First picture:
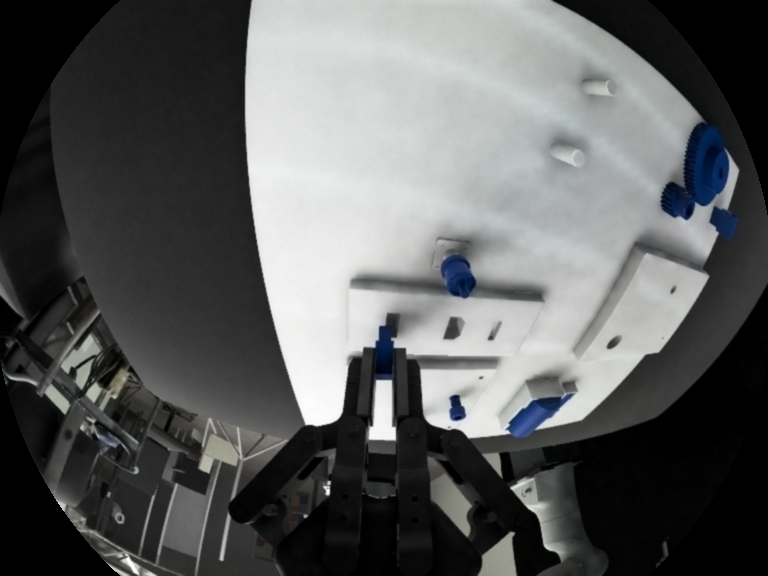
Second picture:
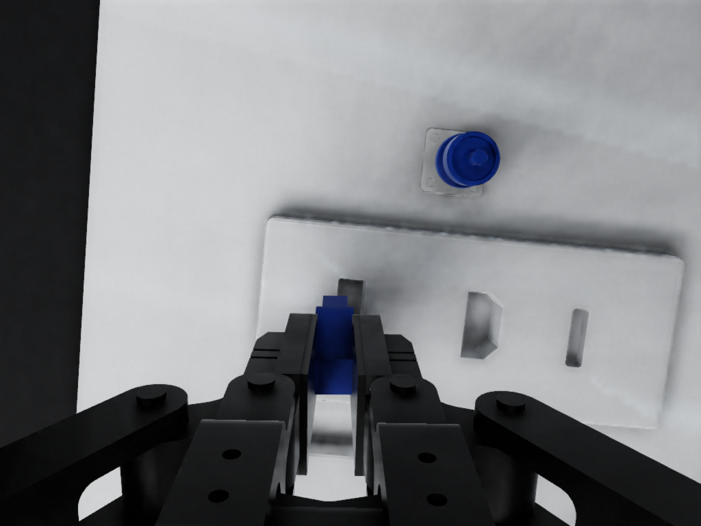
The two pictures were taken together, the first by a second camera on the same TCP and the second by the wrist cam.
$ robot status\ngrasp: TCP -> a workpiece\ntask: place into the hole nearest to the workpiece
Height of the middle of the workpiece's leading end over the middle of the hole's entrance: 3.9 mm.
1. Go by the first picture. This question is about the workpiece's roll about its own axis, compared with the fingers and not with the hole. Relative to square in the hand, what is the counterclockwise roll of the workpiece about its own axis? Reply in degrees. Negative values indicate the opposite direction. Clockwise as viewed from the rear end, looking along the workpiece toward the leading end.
+1
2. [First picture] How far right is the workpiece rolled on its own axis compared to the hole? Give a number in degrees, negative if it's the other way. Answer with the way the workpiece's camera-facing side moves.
-5
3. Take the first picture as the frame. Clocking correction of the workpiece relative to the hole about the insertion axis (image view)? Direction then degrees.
CW 5 deg
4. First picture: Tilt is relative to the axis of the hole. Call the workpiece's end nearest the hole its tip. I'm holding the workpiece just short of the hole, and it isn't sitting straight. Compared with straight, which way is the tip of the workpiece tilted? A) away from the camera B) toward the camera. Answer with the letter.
B
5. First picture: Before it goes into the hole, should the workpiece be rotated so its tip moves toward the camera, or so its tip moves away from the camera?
It should be rotated so its tip moves away from the camera.
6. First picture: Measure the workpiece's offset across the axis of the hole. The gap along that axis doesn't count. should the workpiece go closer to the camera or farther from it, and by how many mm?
closer to the camera, 2.4 mm
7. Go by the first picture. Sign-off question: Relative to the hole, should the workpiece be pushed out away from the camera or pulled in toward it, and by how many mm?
In toward the camera, 2.4 mm
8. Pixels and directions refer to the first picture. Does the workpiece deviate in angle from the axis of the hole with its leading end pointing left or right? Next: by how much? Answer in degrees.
1° right
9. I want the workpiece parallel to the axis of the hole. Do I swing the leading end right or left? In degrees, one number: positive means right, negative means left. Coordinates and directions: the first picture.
-1
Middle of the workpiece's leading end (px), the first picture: (385, 333)
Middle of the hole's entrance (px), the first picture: (392, 326)
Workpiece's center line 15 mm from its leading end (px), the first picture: (384, 358)
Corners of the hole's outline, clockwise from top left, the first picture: (387, 312), (400, 313), (396, 337), (384, 337)
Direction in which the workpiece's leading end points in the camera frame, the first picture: [0.03, -0.78, 0.62]
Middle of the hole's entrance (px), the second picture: (348, 314)
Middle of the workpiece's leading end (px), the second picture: (335, 326)
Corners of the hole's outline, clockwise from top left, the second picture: (338, 278), (366, 280), (359, 350), (331, 347)
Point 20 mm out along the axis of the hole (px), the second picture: (351, 330)
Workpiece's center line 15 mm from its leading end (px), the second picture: (334, 353)
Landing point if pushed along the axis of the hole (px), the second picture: (334, 323)
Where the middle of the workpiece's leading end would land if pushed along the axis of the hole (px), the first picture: (385, 329)
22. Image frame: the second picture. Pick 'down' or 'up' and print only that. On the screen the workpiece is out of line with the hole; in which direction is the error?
down
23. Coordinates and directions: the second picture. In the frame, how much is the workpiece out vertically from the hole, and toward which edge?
2.4 mm, toward the bottom edge
